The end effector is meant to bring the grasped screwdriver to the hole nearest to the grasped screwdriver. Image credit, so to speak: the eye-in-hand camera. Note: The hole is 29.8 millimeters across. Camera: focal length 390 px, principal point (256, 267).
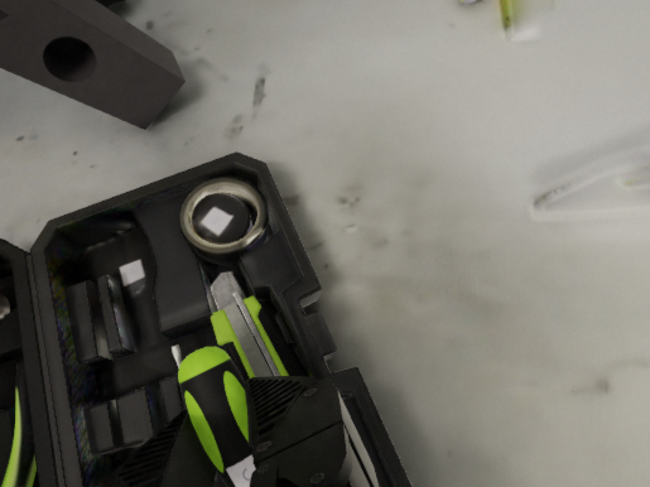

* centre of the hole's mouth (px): (70, 60)
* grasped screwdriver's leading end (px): (196, 350)
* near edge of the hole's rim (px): (62, 37)
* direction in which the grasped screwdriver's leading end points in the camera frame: [-0.43, -0.89, 0.17]
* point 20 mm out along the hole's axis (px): (77, 83)
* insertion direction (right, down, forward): [-0.37, -0.86, 0.36]
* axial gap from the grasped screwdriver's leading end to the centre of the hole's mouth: 195 mm
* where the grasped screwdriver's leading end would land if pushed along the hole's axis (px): (96, 52)
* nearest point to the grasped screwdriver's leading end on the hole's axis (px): (160, 364)
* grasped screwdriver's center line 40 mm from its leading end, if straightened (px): (228, 445)
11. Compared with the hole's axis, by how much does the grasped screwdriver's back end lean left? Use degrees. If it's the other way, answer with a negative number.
-5.5
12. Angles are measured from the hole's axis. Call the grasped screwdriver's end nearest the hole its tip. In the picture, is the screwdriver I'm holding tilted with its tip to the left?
Yes
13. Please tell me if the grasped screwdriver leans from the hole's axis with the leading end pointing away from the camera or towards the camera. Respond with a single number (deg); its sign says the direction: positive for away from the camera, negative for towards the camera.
-10.3
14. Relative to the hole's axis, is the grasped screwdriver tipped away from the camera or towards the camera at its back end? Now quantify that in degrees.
away, 10.3 degrees
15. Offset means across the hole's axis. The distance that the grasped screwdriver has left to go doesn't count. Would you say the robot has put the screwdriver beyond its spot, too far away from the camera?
No
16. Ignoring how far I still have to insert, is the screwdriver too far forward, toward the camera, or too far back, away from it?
It's too far forward.
